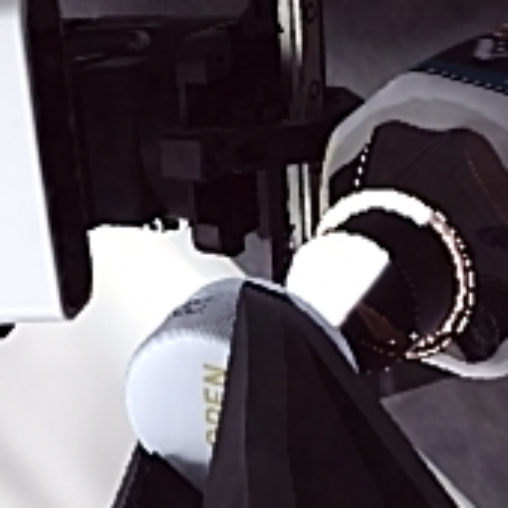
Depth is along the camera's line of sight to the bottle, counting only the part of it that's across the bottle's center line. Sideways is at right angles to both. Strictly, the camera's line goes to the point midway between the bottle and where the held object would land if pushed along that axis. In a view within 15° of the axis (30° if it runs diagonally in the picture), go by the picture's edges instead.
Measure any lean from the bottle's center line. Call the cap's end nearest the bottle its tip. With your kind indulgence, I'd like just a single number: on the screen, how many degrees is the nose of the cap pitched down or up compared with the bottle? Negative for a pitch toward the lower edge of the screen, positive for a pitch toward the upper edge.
+10.0°

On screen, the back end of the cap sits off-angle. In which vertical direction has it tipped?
Down
